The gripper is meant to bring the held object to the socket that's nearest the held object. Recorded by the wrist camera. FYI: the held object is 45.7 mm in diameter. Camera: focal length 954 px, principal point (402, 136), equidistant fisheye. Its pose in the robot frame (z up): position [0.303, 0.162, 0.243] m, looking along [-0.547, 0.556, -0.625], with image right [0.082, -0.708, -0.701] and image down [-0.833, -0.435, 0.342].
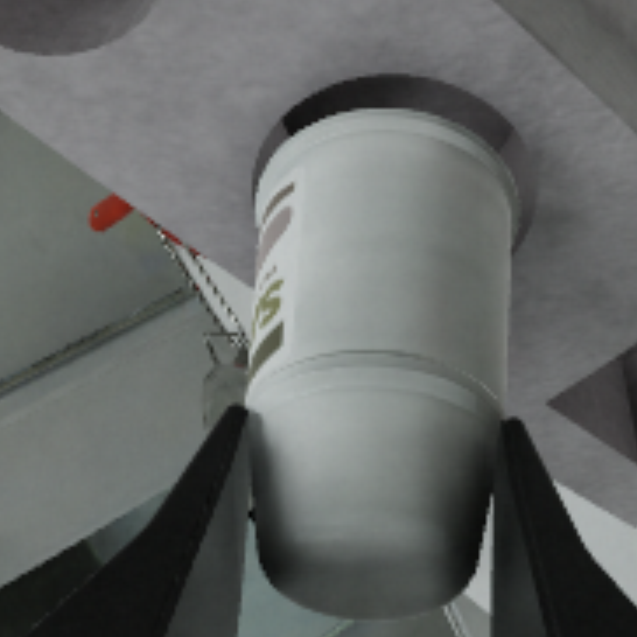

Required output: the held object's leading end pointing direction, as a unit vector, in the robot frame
[0.10, 0.69, -0.72]

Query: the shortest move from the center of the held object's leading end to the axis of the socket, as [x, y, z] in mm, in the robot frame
[0.1, -0.8, -0.8]

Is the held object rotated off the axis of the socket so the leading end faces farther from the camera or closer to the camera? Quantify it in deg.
closer, 6 degrees

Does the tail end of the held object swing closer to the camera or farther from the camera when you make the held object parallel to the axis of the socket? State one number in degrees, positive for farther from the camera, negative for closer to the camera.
-6

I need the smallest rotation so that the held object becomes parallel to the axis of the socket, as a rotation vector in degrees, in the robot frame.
[0, 4, 4]

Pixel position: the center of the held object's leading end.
(387, 210)

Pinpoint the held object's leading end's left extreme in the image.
(257, 204)

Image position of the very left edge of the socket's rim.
(252, 192)

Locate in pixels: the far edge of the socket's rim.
(389, 303)

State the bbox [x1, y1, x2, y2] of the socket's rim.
[252, 74, 537, 303]

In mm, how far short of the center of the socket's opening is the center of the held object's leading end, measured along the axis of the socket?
3.3 mm

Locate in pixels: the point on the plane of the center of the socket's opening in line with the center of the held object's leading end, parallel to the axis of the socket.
(388, 199)
